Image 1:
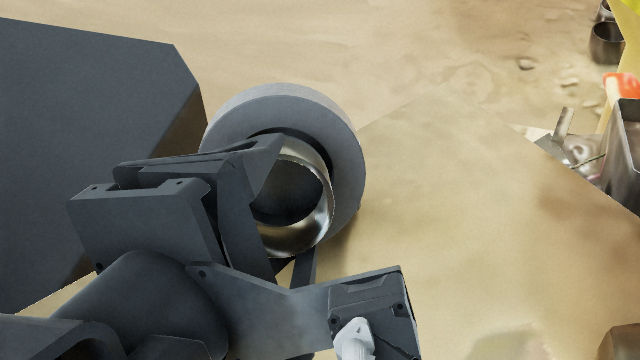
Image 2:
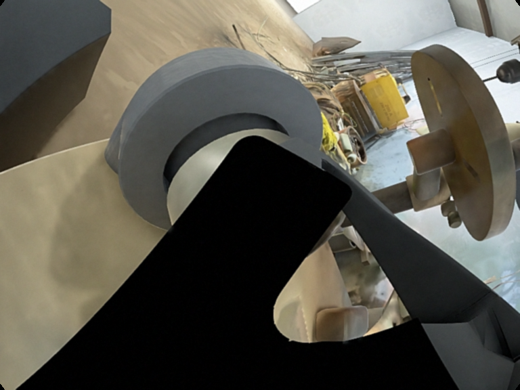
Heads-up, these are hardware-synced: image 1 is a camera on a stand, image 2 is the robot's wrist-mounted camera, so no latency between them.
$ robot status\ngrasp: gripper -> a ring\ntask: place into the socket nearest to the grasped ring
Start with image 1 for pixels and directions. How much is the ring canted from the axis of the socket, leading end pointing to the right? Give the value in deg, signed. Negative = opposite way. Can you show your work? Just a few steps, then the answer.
Leading end at (276, 184)
20 mm back along its center line: (277, 199)
If it were straight, that would be at (276, 200)
The difference has a component of 0.9 px to the right
At about 2.02 px/mm, that's 0.9 / 2.02 = 0.4 mm
Its tail end leans asin(0.4 / 20) = 1° that way, so its leading end points to the left
=> -1
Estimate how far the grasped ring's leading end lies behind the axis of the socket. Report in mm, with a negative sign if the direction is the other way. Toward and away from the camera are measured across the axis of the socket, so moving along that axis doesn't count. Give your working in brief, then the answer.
Image 1: leading end at (276, 184), socket at (280, 177)
Image 2: leading end at (239, 190), socket at (231, 173)
Let g be the gap along the axis, d the offset away from image 1's camera, and s the offset to the right in image 1
s ≈ -2.3 mm
In image 1 it looks 3.5 mm out along the axis: 0.39 g + 0.92 d + 0.01 s = 3.5
In image 2 it looks 7.1 mm out along the axis: 0.75 g + 0.3 d + 0.59 s = 7.1
Solving: g = 11.7 mm, d = -1.1 mm
=> -1.1
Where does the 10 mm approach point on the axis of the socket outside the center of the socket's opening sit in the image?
(280, 185)
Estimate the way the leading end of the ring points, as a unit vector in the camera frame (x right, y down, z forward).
[-0.07, -0.37, 0.93]
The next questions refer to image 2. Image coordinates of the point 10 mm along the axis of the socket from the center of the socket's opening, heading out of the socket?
(239, 190)
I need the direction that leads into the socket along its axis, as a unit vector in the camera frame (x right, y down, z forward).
[-0.40, -0.74, 0.54]
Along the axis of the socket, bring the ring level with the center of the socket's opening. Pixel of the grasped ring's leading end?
(229, 169)
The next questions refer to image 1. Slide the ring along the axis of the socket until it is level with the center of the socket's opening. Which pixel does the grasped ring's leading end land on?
(276, 176)
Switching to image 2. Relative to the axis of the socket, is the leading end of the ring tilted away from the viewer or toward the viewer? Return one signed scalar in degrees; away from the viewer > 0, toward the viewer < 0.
-1
